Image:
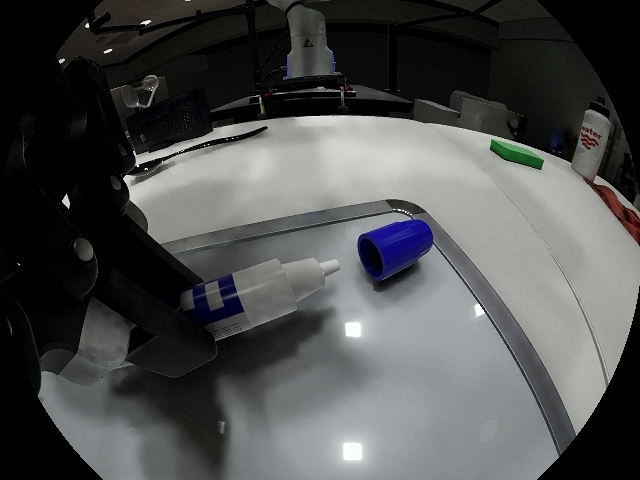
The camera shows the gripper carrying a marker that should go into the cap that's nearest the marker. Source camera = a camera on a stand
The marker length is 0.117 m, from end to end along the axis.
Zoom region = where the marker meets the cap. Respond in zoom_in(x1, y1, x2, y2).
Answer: zoom_in(220, 170, 440, 390)
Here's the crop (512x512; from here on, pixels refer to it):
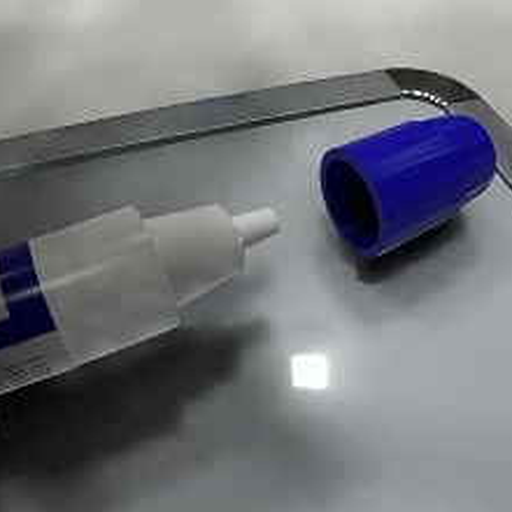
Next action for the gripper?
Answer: Tilt the marker's back end 4 degrees to the far side, pivoting on its leading end. Move the marker 2.2 mm toward the bottom of the picture and 2.2 mm to the far side. Then guide it straight in.
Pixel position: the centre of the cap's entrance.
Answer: (350, 204)
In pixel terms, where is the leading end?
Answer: (271, 220)
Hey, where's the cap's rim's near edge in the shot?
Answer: (372, 196)
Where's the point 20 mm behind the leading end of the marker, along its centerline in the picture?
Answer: (141, 270)
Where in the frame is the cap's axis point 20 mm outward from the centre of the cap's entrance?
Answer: (234, 251)
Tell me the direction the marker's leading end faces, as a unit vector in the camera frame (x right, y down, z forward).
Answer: [0.89, -0.30, 0.34]
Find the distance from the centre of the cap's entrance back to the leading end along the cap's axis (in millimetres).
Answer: 13.7
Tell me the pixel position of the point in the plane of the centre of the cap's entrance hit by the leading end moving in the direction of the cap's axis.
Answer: (350, 188)
